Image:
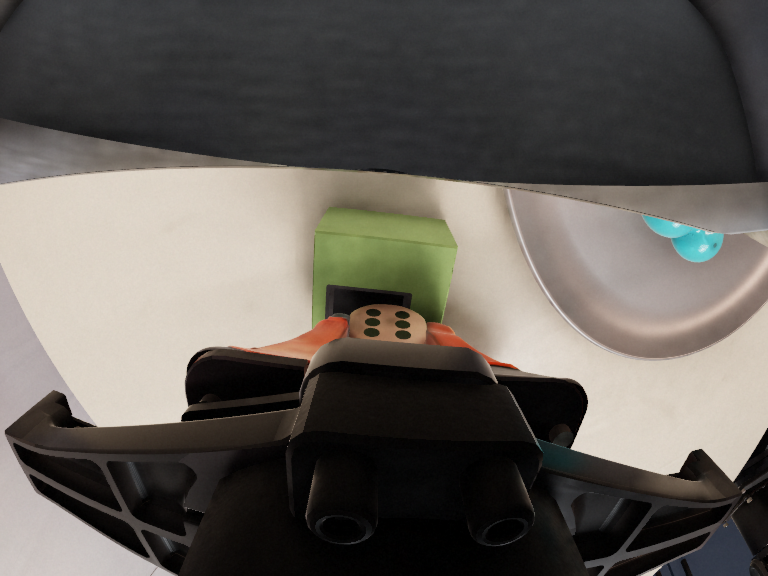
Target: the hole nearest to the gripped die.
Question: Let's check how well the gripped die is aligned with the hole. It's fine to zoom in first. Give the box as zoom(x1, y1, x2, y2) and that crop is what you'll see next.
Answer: zoom(280, 240, 490, 450)
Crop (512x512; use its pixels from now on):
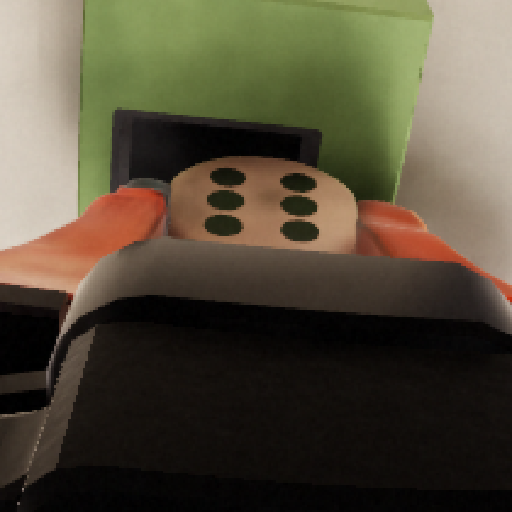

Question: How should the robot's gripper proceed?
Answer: Roll the gripped die 2° clockwise, as seen from its back end. Shift the gripped die 8.0 mm left and 3.1 mm to the near side. Then slide it straight in.

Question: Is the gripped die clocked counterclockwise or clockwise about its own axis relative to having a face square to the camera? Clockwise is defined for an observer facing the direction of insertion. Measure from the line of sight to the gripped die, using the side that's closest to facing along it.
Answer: clockwise
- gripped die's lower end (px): (256, 230)
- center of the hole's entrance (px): (208, 210)
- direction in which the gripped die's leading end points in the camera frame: [0.02, -0.46, 0.89]
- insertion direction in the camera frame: [0.01, -0.45, 0.89]

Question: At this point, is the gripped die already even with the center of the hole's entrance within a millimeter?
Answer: yes
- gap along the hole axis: 0.4 mm
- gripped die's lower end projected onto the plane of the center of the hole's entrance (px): (256, 229)
